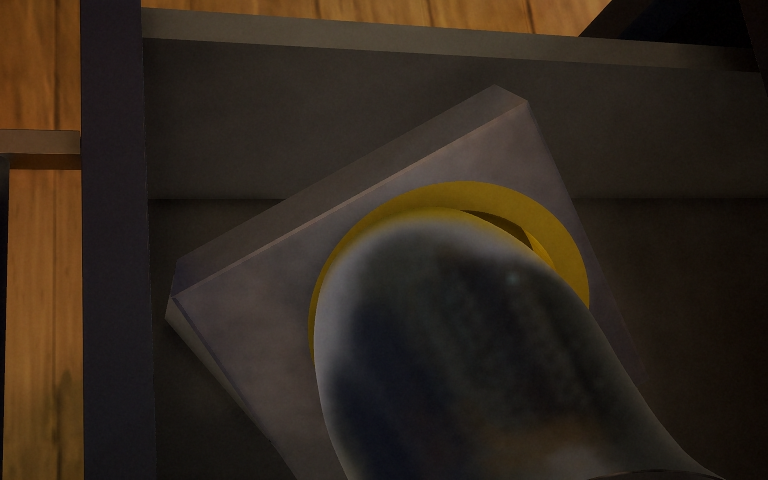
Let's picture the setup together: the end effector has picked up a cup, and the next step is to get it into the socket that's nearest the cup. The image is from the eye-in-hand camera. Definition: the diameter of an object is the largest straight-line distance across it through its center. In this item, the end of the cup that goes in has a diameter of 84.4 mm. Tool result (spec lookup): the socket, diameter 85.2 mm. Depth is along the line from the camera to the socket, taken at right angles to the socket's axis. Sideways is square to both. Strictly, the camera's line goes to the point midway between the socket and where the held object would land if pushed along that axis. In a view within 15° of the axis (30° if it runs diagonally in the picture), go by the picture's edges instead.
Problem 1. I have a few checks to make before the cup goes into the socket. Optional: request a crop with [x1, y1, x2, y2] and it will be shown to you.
[170, 10, 640, 480]
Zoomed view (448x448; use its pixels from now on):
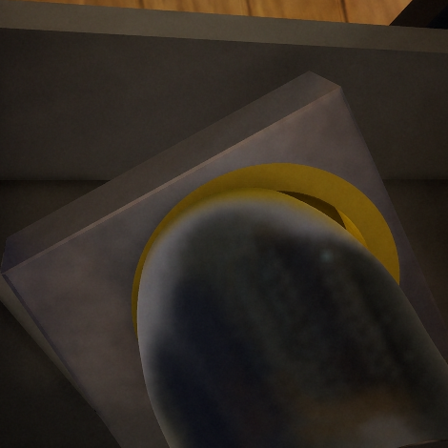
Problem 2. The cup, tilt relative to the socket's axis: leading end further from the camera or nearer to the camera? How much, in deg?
further, 0.8°
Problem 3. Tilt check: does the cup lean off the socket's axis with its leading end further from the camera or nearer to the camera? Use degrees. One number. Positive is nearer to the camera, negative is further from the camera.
-0.8
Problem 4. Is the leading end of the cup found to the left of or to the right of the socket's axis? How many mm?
left, 6.8 mm
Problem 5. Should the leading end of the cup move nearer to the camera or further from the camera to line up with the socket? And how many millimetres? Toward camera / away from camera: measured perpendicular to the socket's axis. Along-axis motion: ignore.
further, 10.7 mm
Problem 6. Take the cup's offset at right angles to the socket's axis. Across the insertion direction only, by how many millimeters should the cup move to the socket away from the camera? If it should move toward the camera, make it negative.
+10.7 mm
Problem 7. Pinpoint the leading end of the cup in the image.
(242, 286)
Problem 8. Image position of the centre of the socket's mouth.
(269, 296)
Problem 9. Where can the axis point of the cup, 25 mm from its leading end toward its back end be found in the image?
(257, 314)
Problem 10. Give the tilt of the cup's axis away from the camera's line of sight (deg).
26.7°
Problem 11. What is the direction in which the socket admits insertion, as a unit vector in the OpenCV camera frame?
[-0.18, -0.33, 0.93]
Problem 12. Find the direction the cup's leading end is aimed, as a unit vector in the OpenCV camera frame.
[-0.17, -0.32, 0.93]
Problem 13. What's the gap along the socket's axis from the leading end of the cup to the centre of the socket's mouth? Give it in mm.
1.9 mm
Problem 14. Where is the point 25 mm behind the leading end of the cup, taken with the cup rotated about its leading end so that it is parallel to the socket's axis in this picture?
(258, 315)
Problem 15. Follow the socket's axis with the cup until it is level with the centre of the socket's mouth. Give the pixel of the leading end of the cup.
(241, 284)
